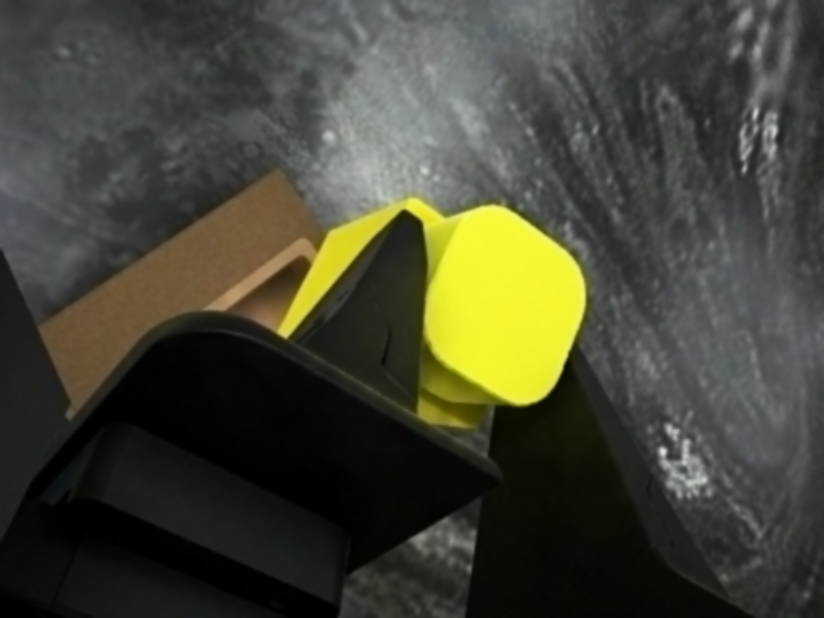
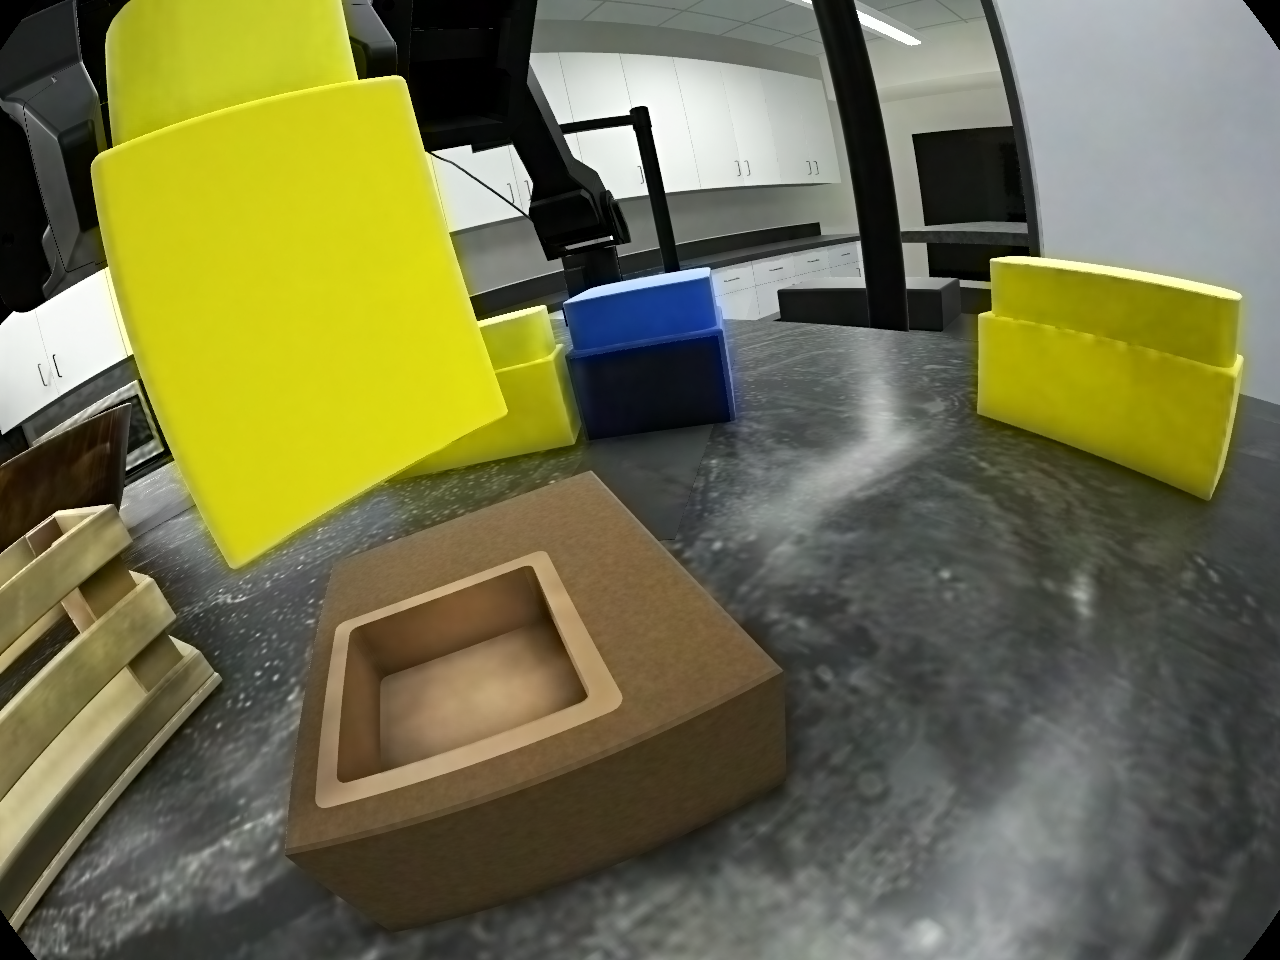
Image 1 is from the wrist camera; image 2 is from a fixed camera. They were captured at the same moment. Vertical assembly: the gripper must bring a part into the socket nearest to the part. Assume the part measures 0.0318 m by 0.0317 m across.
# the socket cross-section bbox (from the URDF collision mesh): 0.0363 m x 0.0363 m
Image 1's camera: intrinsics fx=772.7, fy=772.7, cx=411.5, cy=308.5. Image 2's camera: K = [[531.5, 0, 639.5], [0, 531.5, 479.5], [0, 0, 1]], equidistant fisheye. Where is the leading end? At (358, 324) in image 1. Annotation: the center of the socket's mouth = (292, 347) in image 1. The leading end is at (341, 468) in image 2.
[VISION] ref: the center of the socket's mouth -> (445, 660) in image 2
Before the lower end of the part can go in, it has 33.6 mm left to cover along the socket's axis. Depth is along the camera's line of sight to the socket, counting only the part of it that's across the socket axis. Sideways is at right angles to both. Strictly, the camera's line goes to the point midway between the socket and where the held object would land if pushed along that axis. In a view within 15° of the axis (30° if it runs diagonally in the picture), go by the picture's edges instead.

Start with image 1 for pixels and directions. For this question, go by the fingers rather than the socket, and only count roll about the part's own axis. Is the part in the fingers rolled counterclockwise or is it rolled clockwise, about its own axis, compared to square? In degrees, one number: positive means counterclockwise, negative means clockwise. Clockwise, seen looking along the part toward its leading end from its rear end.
1
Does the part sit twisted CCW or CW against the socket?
It sits twisted 25° CCW.
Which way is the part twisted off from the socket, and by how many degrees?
Counterclockwise, 25°
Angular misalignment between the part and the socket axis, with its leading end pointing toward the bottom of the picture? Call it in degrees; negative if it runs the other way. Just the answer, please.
-3
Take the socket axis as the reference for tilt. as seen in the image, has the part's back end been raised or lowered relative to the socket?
it's been lowered.
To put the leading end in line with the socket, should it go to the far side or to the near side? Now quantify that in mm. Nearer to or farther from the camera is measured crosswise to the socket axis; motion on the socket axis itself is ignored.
Near side, 3.8 mm
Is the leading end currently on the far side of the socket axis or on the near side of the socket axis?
Far side
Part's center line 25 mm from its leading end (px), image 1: (412, 317)
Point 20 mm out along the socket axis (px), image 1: (321, 340)
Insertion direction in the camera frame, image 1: [-0.48, 0.14, 0.87]
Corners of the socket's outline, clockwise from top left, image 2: (350, 629), (531, 563), (592, 697), (336, 785)
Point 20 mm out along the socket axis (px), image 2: (389, 550)
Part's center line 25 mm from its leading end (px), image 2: (265, 267)
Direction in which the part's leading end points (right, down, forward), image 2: [0.26, 0.88, 0.40]
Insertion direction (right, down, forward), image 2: [0.20, 0.88, 0.42]
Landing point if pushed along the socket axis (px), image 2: (445, 677)
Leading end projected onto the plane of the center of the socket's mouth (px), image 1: (304, 339)
